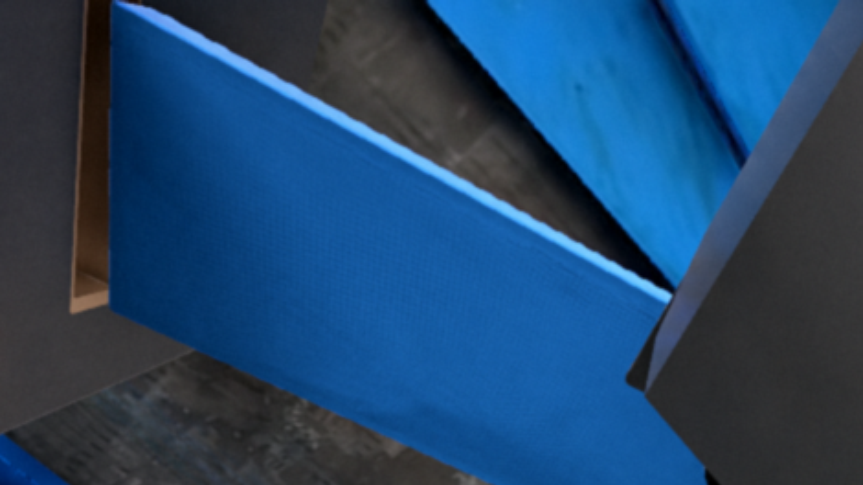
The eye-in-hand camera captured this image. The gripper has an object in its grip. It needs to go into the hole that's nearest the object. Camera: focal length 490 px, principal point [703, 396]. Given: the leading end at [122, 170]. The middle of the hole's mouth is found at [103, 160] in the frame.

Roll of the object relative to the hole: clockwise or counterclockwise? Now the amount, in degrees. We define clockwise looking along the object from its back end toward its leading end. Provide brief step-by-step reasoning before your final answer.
Across its leading end, its midline runs from [116, 300] to [130, 1]
Matched to the hole, that would run from [115, 300] to [132, 1]
So it's rolled about 1° counterclockwise
Final answer: Counterclockwise, 1 degree

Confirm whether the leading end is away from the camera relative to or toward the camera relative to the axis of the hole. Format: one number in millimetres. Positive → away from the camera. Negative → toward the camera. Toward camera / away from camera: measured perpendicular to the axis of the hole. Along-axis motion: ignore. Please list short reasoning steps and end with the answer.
Leading end at [122, 170], hole at [103, 160]
Gap along the axis ≈ 6.2 mm
Pushed straight in, it lands at [88, 152]
Its miss has a component of 17.0 px toward the camera
Scale that way ≈ 4.68 px/mm
Offset = 17.0 / 4.68 = 3.6 mm
Final answer: -3.6

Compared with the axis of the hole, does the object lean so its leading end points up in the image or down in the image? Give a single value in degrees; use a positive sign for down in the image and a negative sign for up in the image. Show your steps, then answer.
Leading end at [122, 170]
50 mm back along its center line: [363, 291]
If it were straight, that would be at [362, 295]
The difference has a component of 4.0 px up in the image
At about 4.23 px/mm, that's 4.0 / 4.23 = 0.9 mm
Its back end leans asin(0.9 / 50) = 1° that way, so its leading end points down in the image
Final answer: 1

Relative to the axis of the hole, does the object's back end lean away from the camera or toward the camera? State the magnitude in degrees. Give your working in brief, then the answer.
If it were straight, the object would be seen about 54° from end-on
It's seen about 53° from end-on
Its back end leans 54 - 53 = 1° toward the camera, so its leading end points away from the camera
Final answer: Toward, 1 degree

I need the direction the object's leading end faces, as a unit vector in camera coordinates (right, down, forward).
[-0.85, -0.46, -0.26]
